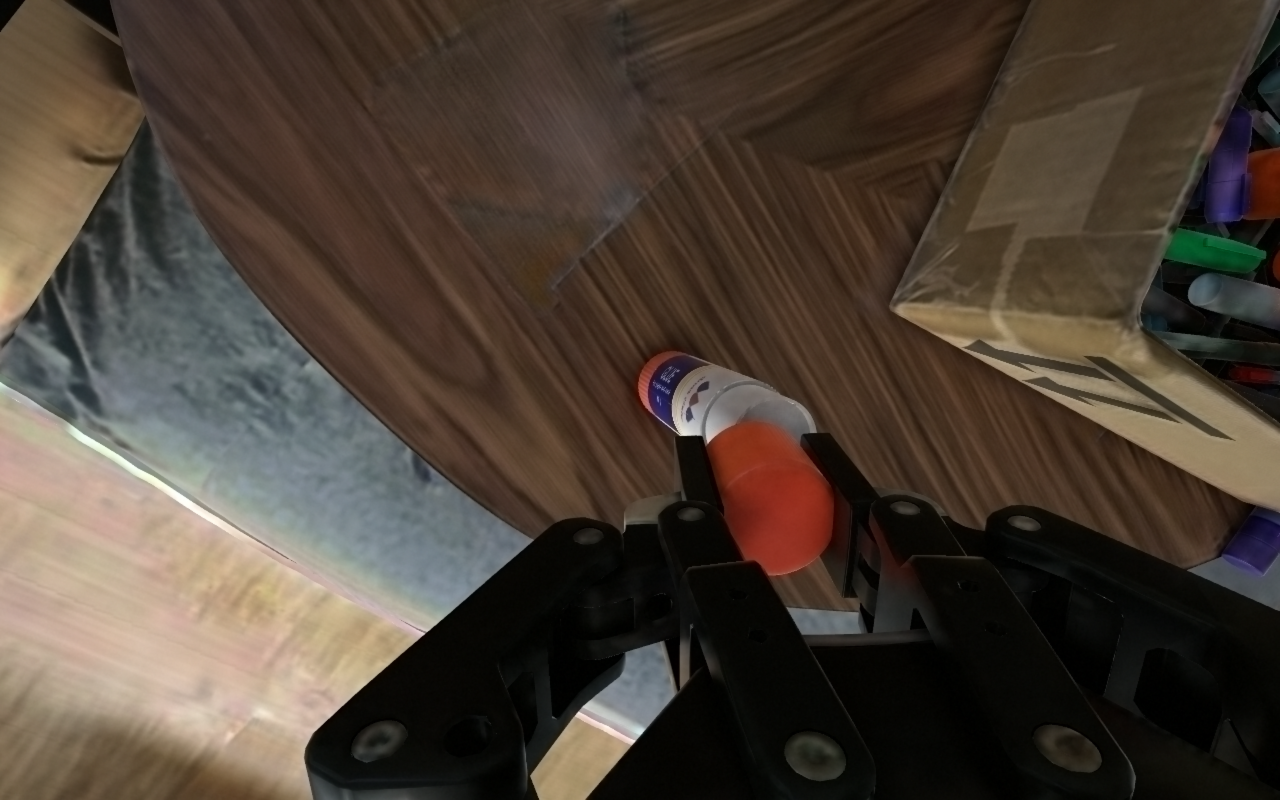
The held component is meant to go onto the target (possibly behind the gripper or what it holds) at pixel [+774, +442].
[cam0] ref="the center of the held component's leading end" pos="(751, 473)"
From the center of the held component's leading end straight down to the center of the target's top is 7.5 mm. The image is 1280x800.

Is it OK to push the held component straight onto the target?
No. Swing the held component's tail end 9.9 degrees to the right and 6.1 degrees toward the top of the picture, pivoting on its leading end. Move the held component 9.1 mm to the right and 5.5 mm toward the top of the picture. Then push it straight on.
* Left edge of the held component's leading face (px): (695, 473)
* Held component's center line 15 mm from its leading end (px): (764, 499)
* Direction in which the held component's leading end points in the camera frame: [-0.05, -0.28, 0.96]
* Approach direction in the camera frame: [-0.22, -0.17, 0.96]
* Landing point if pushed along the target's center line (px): (739, 465)
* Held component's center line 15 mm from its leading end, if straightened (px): (776, 492)
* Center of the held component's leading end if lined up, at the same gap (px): (786, 449)
